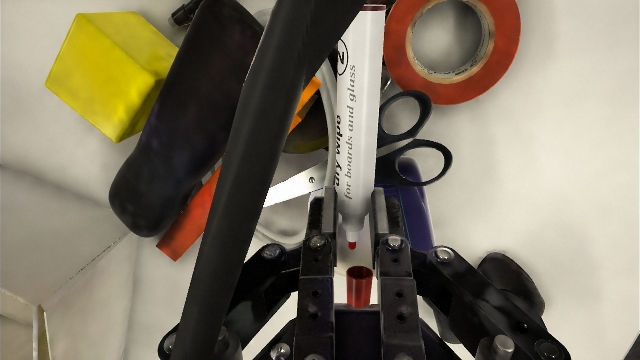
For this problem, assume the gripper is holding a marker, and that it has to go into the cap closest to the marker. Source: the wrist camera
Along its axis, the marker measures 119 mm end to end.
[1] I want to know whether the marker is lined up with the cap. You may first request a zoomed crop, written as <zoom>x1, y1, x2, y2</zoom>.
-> <zoom>290, 180, 410, 300</zoom>
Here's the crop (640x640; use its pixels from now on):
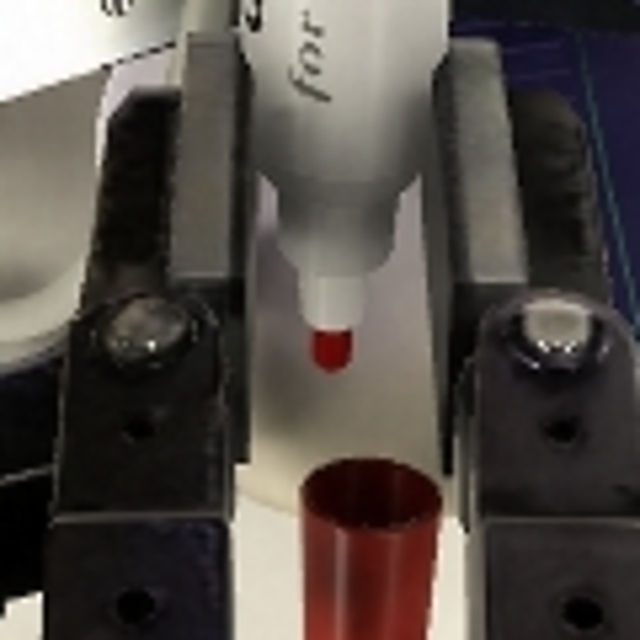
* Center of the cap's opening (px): [371, 492]
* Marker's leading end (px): [330, 366]
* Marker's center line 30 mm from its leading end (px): [341, 102]
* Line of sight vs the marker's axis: 55°
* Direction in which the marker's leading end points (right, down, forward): [0.00, 0.90, 0.43]
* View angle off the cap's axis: 58°
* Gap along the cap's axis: 16.5 mm
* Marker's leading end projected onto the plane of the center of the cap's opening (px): [325, 510]
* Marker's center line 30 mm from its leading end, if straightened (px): [340, 86]
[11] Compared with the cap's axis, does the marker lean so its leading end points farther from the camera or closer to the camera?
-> Farther
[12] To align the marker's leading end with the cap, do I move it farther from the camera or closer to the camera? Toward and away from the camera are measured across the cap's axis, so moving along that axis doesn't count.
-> Farther
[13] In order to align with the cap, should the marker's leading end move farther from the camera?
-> Yes
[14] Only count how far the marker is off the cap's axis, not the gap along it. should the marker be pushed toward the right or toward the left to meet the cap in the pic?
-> toward the right
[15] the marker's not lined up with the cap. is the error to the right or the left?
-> to the left
